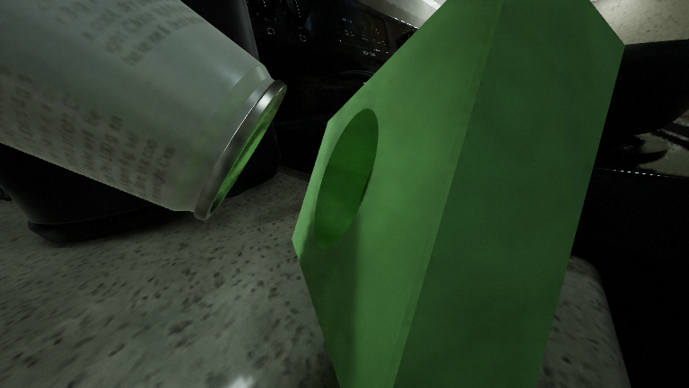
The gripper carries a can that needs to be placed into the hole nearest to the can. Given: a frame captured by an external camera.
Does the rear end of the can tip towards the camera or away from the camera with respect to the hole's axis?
Towards
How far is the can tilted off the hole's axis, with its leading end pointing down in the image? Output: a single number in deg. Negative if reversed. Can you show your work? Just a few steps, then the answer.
Leading end at (248, 152)
50 mm back along its center line: (48, 38)
If it were straight, that would be at (43, 84)
The difference has a component of 44.4 px up in the image
At about 4.05 px/mm, that's 44.4 / 4.05 = 11.0 mm
Its rear end leans asin(11.0 / 50) = 13° that way, so its leading end points down in the image
=> +13
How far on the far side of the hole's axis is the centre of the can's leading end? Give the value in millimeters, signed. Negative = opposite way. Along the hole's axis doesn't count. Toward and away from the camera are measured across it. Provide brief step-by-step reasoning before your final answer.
Leading end at (248, 152), hole at (338, 177)
Gap along the axis ≈ 32.4 mm
Pushed straight in, it lands at (335, 181)
Its miss has a component of 2.1 px away from the camera
Scale that way ≈ 0.74 px/mm
Offset = 2.1 / 0.74 = 2.8 mm
=> +2.8
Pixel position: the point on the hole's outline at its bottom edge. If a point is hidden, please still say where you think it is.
(317, 242)
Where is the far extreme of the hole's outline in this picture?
(324, 173)
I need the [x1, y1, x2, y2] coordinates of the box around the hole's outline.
[314, 108, 378, 248]
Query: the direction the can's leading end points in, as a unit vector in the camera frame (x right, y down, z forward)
[0.78, 0.47, 0.40]
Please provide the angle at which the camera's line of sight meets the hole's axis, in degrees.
73 deg
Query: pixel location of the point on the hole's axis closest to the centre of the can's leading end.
(249, 147)
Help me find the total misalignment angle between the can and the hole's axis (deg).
13 deg
